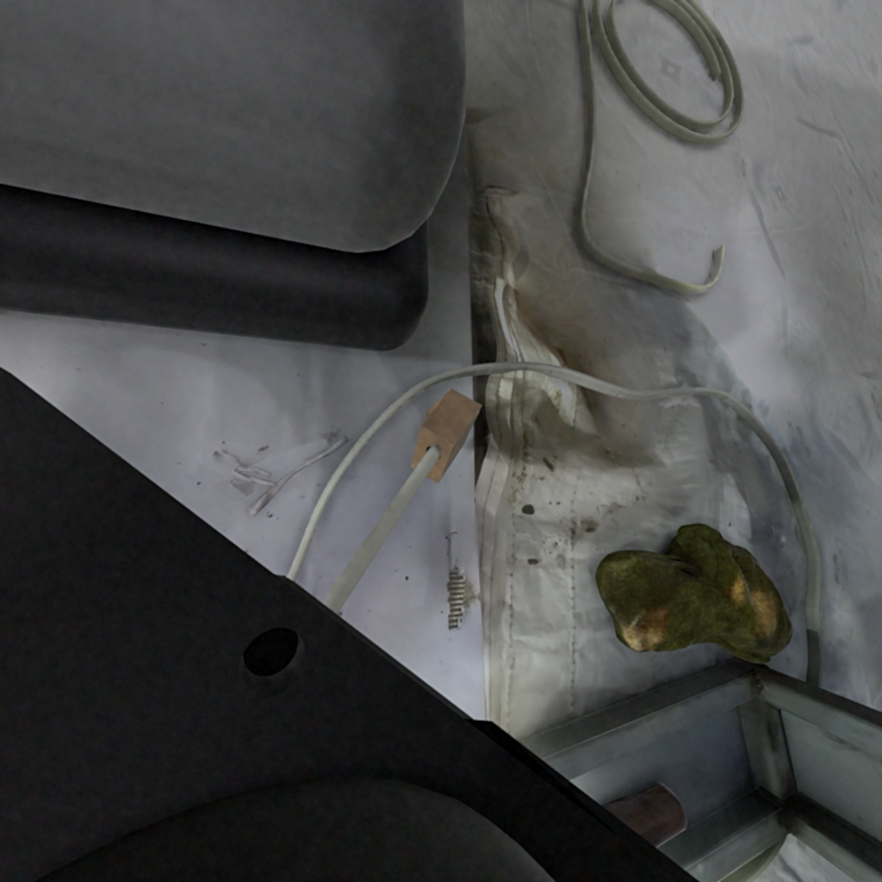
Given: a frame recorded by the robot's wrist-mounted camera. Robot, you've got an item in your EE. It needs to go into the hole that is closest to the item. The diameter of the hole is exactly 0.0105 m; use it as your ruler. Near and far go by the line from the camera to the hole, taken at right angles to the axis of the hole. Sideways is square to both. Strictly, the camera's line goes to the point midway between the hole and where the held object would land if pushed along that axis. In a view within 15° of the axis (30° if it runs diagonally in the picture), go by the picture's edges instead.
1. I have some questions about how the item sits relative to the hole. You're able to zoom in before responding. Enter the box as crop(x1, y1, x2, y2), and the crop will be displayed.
crop(380, 410, 480, 510)
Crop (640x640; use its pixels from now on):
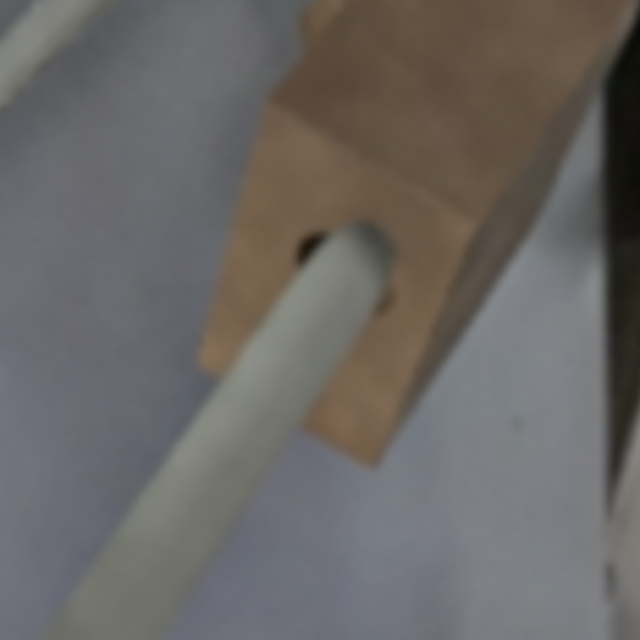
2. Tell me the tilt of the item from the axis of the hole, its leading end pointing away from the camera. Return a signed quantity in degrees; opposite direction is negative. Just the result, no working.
10.1
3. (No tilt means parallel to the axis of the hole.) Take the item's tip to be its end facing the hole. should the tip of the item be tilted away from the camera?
no
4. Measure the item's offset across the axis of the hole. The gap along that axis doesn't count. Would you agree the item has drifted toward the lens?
Yes
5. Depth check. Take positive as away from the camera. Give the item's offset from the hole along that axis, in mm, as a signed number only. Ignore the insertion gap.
-9
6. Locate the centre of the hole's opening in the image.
(344, 275)
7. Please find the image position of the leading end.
(373, 236)
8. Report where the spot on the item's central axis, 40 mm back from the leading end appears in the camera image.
(164, 547)
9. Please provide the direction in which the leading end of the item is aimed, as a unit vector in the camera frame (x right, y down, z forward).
[0.39, -0.57, 0.73]
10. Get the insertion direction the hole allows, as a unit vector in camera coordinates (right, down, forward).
[0.48, -0.65, 0.59]
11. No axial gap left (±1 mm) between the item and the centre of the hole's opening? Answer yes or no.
yes
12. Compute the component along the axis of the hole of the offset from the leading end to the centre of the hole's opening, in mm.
1 mm
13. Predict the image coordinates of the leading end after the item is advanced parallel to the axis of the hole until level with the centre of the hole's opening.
(377, 230)
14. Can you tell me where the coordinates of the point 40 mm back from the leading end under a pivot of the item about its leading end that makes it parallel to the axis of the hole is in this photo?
(125, 577)
